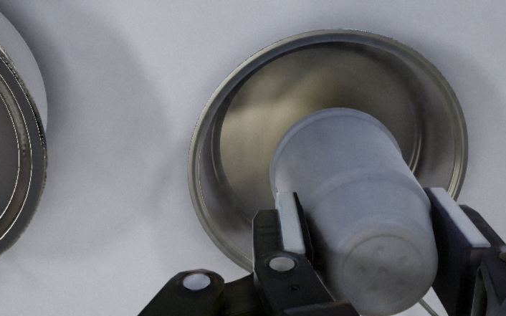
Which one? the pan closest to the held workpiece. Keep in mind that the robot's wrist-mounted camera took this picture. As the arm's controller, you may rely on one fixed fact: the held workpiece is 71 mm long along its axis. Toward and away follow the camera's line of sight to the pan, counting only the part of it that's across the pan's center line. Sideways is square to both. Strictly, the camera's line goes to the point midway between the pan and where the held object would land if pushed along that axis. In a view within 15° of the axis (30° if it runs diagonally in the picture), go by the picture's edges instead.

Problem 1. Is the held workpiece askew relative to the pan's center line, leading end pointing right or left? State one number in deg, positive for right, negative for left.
0
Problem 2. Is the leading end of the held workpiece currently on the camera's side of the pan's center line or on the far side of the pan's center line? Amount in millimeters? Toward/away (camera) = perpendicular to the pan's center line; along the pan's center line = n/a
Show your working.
Leading end at (334, 170), pan at (329, 171)
Gap along the axis ≈ 1.9 mm
Pushed straight in, it lands at (333, 168)
Its miss has a component of 0.8 px towards the camera
Scale that way ≈ 2.54 px/mm
Offset = 0.8 / 2.54 = 0.3 mm
Answer: Camera's side, 0.3 mm
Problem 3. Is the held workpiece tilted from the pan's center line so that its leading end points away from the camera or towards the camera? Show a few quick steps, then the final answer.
Leading end at (334, 170)
50 mm back along its center line: (364, 233)
If it were straight, that would be at (371, 245)
The difference has a component of 13.4 px towards the camera
At about 3.12 px/mm, that's 13.4 / 3.12 = 4.3 mm
Its rear end leans asin(4.3 / 50) = 5° that way, so its leading end points away from the camera
Answer: Away
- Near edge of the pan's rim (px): (272, 53)
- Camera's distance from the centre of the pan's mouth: 20.9 cm
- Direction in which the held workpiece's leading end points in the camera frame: [-0.03, -0.34, 0.94]
